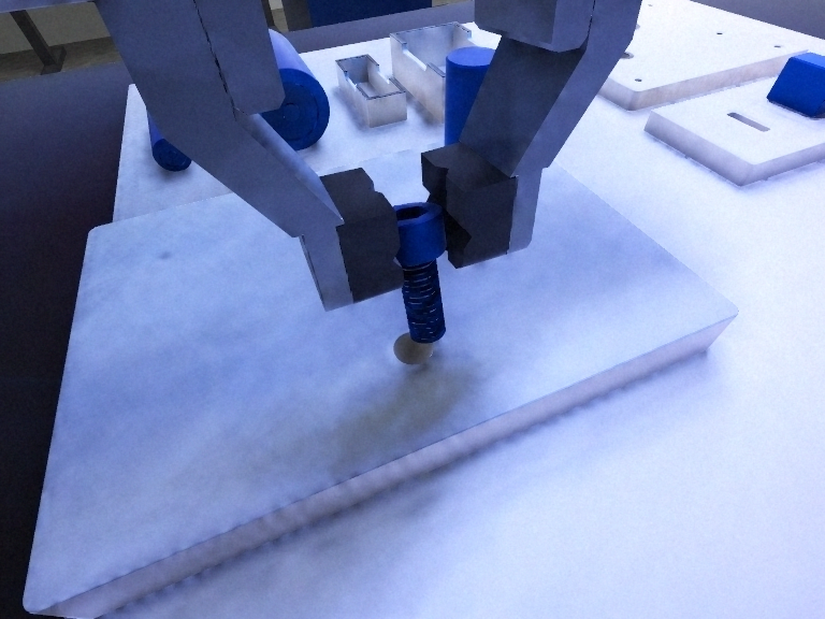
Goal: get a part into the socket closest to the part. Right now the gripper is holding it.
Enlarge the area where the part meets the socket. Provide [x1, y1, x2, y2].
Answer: [320, 180, 510, 370]
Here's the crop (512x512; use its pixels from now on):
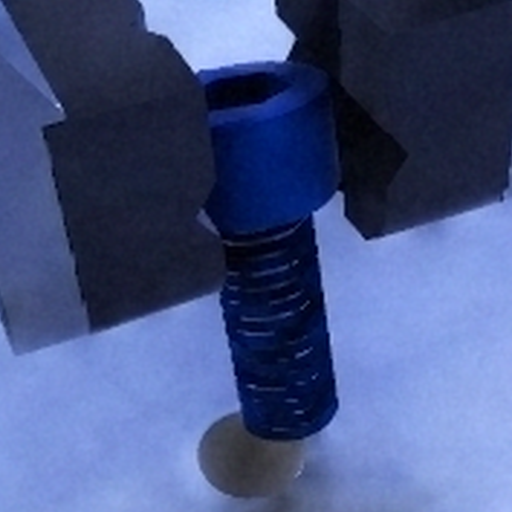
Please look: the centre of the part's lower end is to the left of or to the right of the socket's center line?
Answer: Right
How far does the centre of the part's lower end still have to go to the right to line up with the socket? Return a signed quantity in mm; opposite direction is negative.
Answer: -3.5
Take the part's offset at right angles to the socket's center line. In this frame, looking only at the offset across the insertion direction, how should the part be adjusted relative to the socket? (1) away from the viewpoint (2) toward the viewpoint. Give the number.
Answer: 2
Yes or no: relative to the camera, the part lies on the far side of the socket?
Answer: Yes
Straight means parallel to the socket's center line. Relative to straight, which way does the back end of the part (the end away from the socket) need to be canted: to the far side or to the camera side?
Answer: Camera side
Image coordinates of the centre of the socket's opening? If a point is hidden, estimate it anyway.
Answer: (251, 452)
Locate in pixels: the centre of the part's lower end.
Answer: (291, 415)
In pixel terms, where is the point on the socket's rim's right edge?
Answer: (304, 450)
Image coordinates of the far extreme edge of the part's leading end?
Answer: (290, 386)
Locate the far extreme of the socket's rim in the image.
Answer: (249, 410)
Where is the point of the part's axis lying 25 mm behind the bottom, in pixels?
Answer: (244, 130)
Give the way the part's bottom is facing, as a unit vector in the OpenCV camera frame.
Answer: [0.15, 0.83, 0.53]
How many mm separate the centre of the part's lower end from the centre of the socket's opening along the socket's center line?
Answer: 3.5 mm
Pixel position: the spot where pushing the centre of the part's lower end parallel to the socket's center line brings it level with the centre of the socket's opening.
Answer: (291, 440)
